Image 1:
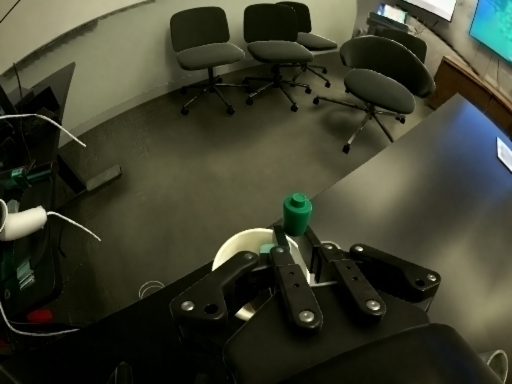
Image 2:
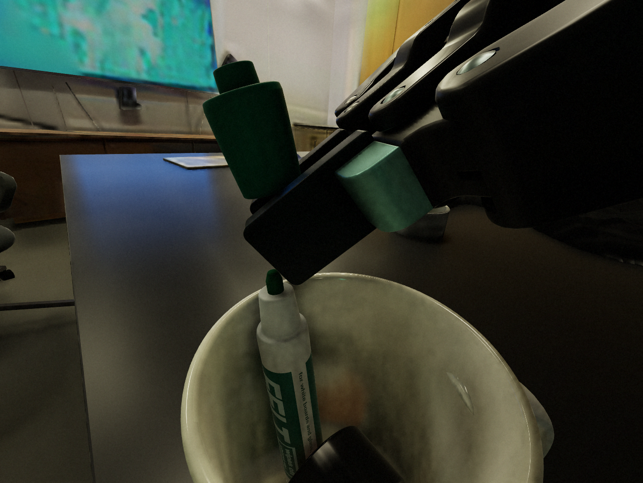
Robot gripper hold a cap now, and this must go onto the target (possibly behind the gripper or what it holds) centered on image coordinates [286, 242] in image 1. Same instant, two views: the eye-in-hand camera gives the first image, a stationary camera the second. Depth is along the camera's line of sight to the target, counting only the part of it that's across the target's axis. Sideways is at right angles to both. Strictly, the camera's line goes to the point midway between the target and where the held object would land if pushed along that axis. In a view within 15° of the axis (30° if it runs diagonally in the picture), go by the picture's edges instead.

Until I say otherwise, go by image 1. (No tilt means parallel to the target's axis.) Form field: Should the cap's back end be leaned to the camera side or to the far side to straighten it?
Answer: The back end should be leaned 18° to the camera side.
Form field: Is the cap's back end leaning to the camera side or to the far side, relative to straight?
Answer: The back end leans 18° to the far side.
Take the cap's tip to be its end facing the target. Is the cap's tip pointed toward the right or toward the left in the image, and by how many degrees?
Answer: Toward the right, 8°
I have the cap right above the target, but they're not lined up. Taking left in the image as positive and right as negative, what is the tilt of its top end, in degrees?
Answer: 8°
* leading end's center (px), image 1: (293, 228)
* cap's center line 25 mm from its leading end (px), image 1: (297, 201)
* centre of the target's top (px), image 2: (273, 271)
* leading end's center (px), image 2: (273, 187)
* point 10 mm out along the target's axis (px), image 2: (273, 241)
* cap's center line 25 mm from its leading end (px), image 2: (236, 85)
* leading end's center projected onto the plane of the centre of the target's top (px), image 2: (274, 268)
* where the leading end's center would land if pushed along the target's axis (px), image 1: (288, 242)
